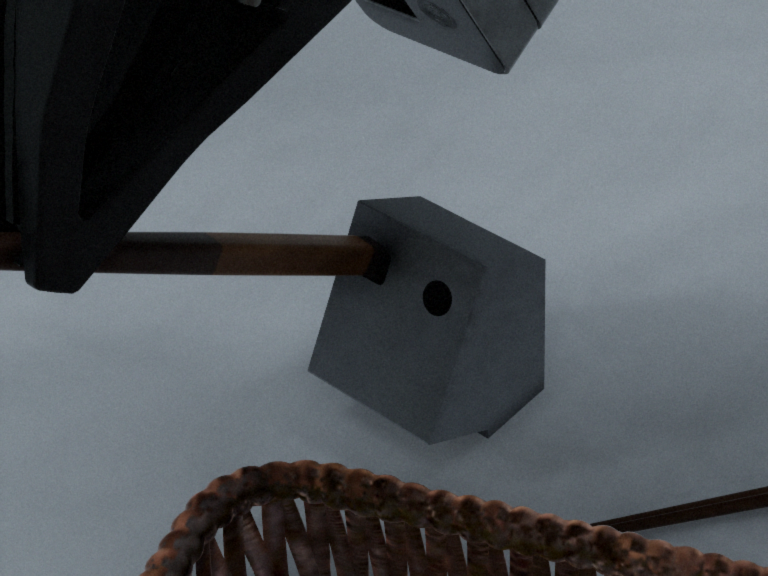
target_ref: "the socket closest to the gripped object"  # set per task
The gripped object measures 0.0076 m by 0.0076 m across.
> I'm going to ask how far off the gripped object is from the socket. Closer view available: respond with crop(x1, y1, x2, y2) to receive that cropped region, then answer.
crop(300, 180, 410, 290)
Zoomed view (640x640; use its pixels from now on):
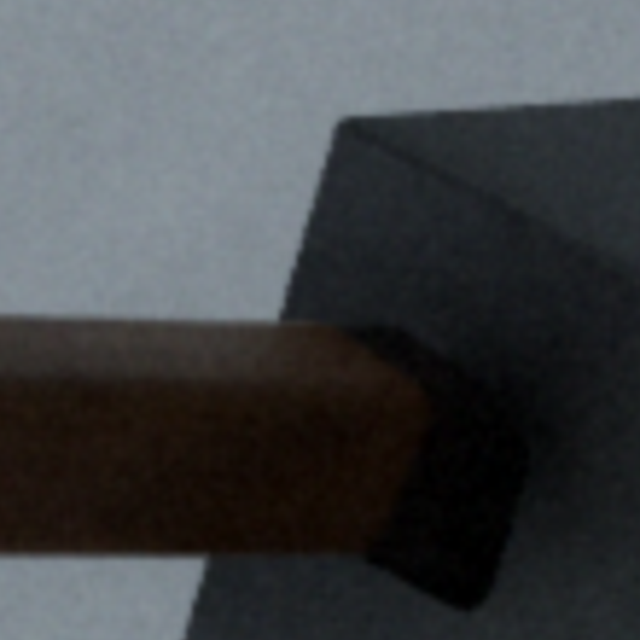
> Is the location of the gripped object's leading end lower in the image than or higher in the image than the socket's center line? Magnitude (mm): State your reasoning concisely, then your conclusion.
Leading end at [420, 439], socket at [434, 489]
Gap along the axis ≈ 1.8 mm
Pushed straight in, it lands at [448, 436]
Its miss has a component of 51.2 px up in the image
Scale that way ≈ 24.97 px/mm
Offset = 51.2 / 24.97 = 2.1 mm
=> 2.1 mm higher
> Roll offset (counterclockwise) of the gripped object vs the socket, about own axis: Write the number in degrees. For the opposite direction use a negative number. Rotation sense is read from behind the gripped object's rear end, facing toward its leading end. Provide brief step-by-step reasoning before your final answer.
Across its leading end, its midline runs from [384, 522] to [456, 355]
Matched to the socket, that would run from [389, 526] to [450, 352]
So it's rolled about 5° clockwise
=> -5
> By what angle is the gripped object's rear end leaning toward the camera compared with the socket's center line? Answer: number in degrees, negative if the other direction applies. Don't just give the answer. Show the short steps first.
Leading end at [420, 439]
10 mm back along its center line: [265, 437]
If it were straight, that would be at [262, 456]
The difference has a component of 4.1 px toward the camera
At about 19.87 px/mm, that's 4.1 / 19.87 = 0.2 mm
Its rear end leans asin(0.2 / 10) = 1° that way, so its leading end points away from the camera
=> 1
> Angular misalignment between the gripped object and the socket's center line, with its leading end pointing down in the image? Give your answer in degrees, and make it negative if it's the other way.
4
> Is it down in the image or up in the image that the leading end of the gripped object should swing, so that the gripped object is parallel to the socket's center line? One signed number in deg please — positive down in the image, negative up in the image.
-4
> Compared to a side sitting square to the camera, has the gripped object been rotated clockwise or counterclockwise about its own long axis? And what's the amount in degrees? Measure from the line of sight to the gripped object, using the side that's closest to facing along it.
28° clockwise
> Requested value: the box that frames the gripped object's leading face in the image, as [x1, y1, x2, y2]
[318, 311, 523, 568]
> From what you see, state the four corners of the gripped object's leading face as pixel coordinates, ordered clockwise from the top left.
[390, 311], [523, 400], [450, 568], [318, 477]
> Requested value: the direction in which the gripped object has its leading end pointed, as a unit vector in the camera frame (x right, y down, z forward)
[0.60, -0.01, 0.80]
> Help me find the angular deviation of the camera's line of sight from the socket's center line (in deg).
38
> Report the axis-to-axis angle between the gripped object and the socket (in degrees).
4
